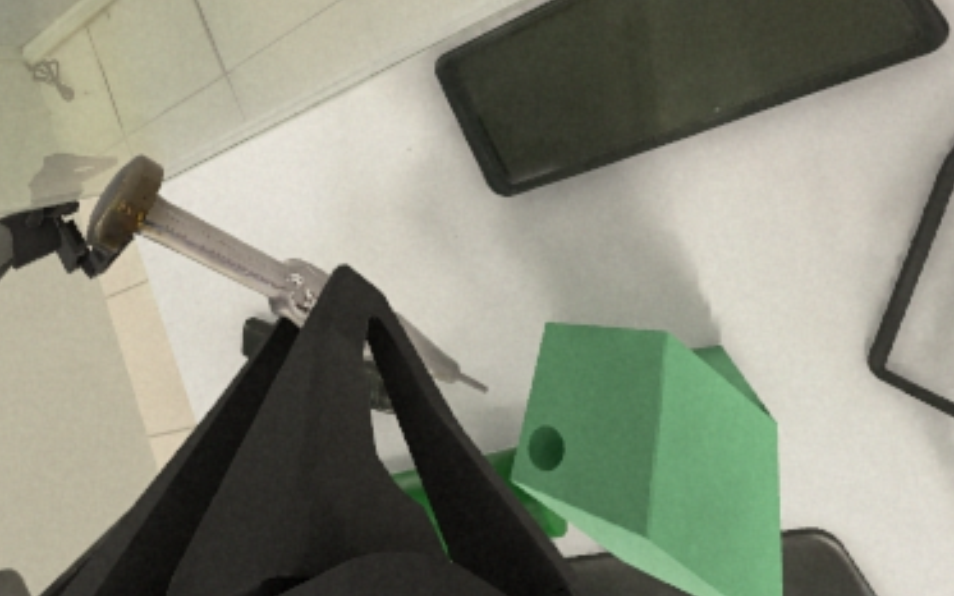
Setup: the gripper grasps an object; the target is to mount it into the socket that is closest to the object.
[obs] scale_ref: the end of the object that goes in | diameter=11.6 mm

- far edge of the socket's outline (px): (530, 436)
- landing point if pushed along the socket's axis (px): (550, 438)

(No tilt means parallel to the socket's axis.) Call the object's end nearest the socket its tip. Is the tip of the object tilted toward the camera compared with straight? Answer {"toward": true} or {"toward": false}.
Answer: {"toward": false}
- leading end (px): (484, 389)

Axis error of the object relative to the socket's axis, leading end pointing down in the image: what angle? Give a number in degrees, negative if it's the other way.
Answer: -6

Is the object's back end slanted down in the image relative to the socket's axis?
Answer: yes
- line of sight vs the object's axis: 33°
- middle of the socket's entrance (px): (545, 447)

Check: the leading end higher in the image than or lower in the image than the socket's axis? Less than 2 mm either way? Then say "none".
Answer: higher
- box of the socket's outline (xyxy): [528, 425, 564, 471]
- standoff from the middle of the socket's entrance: 29.0 mm
